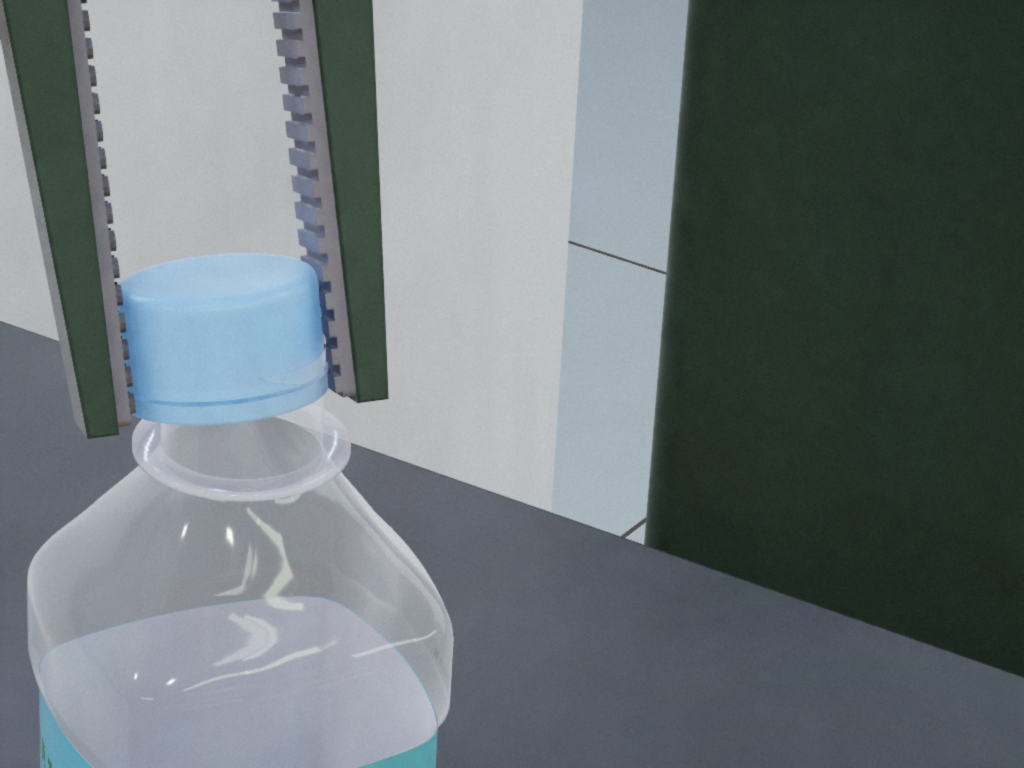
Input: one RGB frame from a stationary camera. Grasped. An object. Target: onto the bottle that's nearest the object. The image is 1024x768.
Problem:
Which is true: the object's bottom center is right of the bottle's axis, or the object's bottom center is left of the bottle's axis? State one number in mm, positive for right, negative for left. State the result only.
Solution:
-2
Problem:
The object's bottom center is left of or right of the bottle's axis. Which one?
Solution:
Left
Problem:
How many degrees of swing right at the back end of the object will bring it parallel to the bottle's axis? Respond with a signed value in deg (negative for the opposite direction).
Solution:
6.3
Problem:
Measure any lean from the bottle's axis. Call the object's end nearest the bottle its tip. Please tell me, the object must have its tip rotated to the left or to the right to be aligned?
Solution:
To the left.
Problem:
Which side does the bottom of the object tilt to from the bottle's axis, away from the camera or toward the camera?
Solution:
Toward
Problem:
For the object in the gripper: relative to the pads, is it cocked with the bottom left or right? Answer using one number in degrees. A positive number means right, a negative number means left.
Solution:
0.0
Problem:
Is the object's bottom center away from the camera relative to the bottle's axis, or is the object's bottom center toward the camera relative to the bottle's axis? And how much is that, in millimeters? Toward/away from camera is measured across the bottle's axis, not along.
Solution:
0 mm
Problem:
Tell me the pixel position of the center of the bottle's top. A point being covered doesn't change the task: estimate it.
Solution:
[241, 439]
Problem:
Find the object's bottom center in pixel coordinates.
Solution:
[226, 395]
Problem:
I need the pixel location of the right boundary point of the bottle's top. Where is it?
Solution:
[351, 441]
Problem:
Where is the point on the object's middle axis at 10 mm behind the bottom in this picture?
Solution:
[220, 332]
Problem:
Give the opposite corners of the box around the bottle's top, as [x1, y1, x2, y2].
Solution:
[131, 388, 351, 493]
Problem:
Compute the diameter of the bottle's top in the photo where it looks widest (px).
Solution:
220
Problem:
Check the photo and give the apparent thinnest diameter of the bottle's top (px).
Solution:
105
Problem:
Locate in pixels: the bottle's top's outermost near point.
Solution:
[241, 493]
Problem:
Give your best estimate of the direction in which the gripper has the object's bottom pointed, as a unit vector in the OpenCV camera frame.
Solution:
[0.07, 0.96, 0.28]
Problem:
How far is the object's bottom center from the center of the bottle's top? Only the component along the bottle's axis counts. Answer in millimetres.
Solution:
7 mm
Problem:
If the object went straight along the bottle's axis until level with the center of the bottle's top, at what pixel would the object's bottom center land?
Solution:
[226, 437]
